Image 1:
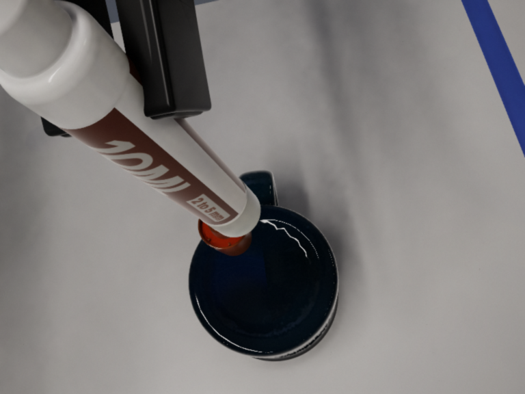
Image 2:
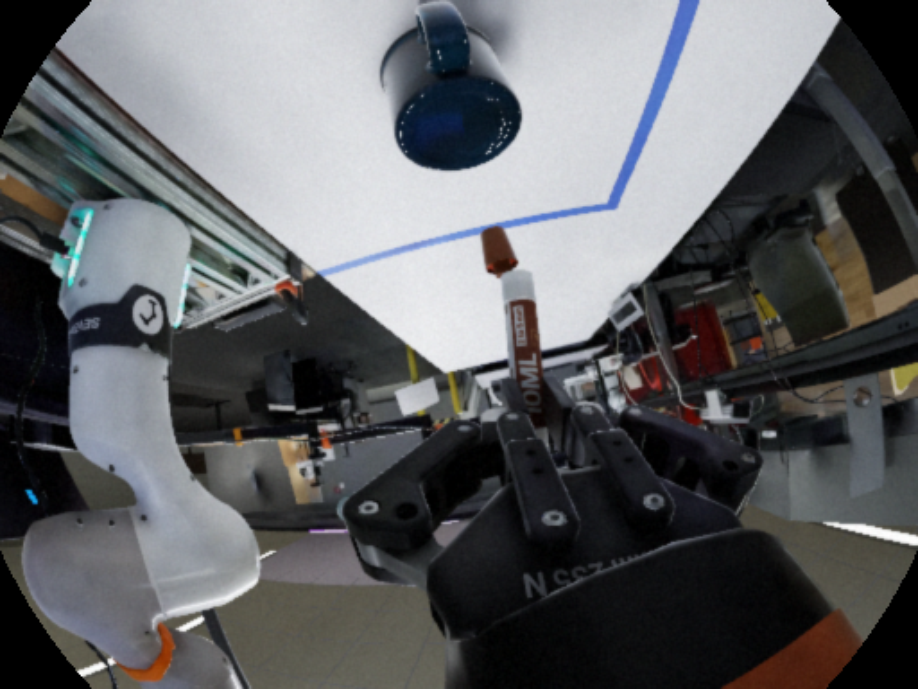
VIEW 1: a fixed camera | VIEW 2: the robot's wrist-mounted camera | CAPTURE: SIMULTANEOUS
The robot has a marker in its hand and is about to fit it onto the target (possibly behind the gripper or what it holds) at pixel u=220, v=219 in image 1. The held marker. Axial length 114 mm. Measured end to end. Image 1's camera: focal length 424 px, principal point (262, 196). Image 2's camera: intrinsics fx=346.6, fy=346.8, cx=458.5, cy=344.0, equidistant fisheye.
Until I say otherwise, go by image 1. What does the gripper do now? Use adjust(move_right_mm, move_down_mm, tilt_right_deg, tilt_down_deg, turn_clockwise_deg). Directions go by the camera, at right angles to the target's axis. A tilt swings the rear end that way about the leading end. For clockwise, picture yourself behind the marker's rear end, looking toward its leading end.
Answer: adjust(-6.1, 1.6, 9, -1, 0)
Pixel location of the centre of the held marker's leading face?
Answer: (236, 212)
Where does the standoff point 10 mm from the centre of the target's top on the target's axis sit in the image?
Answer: (214, 210)
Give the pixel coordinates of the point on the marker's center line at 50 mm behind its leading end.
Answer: (169, 155)
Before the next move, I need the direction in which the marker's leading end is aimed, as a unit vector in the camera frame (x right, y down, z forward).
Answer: [0.26, 0.30, 0.92]
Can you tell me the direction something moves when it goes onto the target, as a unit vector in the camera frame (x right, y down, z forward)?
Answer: [0.11, 0.33, 0.94]
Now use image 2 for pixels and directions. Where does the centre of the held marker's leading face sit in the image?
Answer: (516, 276)
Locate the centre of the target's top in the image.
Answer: (504, 275)
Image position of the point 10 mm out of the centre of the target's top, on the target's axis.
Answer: (509, 291)
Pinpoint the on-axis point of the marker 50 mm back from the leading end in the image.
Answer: (525, 366)
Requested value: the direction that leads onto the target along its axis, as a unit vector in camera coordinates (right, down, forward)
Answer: [-0.20, -0.95, 0.23]
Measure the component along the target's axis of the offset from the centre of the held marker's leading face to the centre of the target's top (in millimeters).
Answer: 2.3 mm
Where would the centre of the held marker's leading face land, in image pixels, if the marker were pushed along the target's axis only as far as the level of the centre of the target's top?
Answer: (515, 272)
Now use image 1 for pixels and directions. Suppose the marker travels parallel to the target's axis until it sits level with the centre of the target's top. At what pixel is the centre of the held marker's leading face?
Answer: (237, 214)
